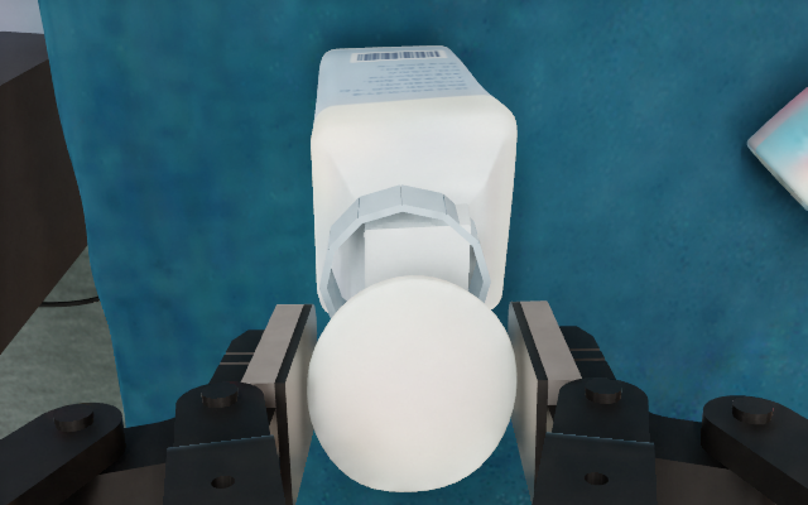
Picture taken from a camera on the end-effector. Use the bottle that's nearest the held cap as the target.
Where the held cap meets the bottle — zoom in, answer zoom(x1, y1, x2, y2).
zoom(240, 115, 630, 505)
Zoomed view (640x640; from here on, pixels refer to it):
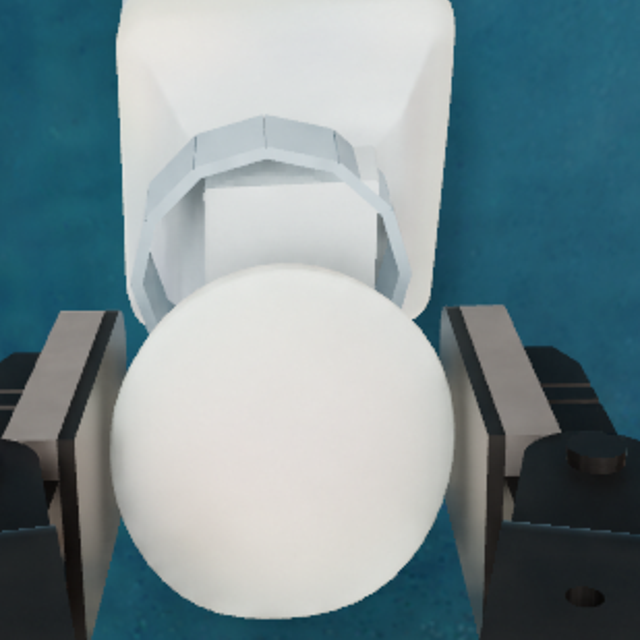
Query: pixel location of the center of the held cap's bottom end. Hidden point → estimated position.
(281, 429)
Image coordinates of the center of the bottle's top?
(273, 277)
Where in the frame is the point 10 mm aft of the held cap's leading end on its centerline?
(281, 445)
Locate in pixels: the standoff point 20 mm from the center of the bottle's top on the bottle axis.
(277, 361)
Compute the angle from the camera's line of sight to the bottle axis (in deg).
25.4
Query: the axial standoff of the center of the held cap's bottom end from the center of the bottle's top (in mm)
11
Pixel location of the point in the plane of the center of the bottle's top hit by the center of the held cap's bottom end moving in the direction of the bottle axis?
(278, 381)
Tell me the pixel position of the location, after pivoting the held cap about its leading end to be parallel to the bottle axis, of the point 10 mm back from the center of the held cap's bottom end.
(283, 479)
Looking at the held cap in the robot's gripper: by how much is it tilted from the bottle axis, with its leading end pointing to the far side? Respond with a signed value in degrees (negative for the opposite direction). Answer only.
21.6
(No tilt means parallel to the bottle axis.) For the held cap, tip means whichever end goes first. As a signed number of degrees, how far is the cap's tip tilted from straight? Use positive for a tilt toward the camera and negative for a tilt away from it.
-21.6°
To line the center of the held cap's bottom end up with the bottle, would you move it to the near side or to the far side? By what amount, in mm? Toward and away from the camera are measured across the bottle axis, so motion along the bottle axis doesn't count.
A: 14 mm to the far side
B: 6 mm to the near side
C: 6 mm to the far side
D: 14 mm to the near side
D
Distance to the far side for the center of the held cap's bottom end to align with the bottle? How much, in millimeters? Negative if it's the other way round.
-14
